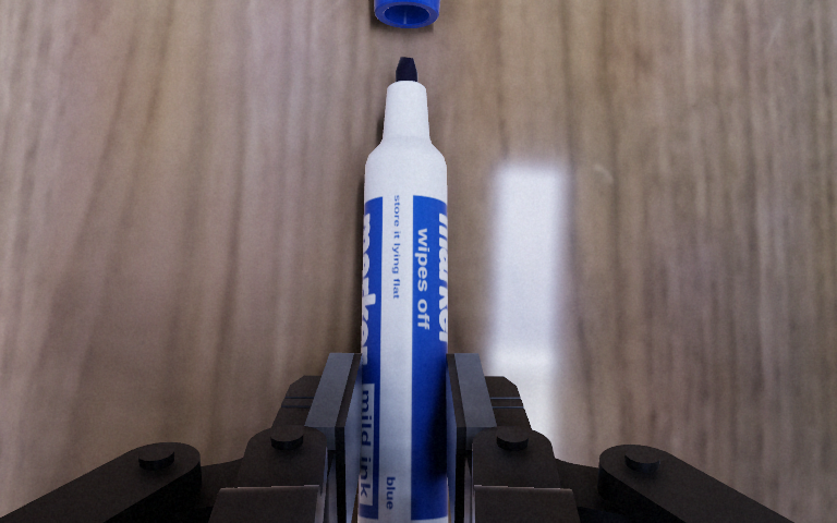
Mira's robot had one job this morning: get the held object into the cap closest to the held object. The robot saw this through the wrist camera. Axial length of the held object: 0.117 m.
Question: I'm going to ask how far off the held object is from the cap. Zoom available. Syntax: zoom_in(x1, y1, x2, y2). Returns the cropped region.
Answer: zoom_in(270, 0, 540, 270)
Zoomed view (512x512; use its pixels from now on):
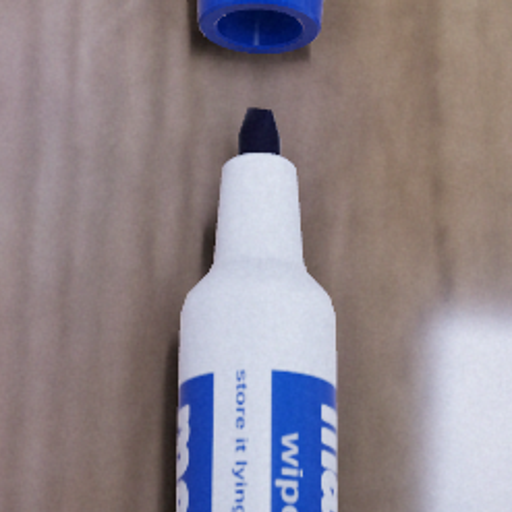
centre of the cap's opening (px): (259, 29)
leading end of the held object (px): (255, 103)
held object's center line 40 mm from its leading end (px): (252, 424)
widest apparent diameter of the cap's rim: 85 px
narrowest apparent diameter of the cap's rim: 37 px
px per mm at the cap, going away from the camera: 3.5
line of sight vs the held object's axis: 63 degrees
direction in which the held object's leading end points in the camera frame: [0.00, -0.98, 0.20]
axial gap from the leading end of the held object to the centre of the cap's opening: 11 mm
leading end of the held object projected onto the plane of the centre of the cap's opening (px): (258, 12)
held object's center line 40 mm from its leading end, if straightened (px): (245, 430)
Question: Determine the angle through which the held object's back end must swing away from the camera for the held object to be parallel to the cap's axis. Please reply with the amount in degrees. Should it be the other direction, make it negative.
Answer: +5
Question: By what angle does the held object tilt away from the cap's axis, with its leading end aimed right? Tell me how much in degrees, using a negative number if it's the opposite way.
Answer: -1
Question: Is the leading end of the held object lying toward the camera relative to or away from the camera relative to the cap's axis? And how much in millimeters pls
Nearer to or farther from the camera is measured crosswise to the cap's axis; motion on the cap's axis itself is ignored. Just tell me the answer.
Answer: toward, 5 mm
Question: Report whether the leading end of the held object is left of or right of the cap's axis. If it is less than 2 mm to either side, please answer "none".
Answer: none
